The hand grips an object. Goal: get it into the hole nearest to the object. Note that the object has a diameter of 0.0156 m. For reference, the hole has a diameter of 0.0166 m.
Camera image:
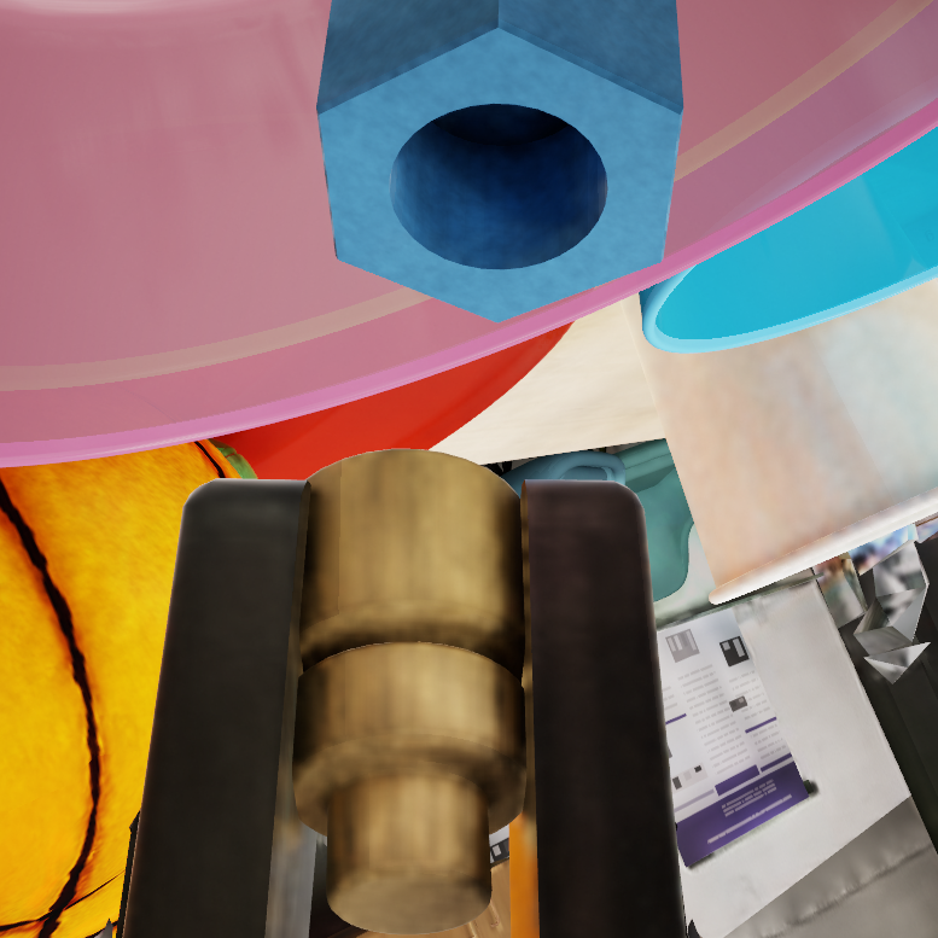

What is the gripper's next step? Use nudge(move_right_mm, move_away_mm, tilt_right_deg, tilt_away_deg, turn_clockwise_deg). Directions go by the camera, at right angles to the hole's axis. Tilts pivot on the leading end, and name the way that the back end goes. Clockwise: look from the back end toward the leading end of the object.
nudge(5.1, 2.6, -4, 4, 0)
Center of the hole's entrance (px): [497, 191]
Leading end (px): [403, 526]
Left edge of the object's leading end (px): [275, 526]
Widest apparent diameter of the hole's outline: 218 px
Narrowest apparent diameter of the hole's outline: 164 px
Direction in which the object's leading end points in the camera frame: [-0.01, -0.78, 0.62]
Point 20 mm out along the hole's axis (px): [490, 400]
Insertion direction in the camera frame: [0.06, -0.82, 0.57]
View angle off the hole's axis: 43°
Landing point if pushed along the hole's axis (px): [431, 162]
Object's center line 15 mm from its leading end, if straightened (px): [386, 753]
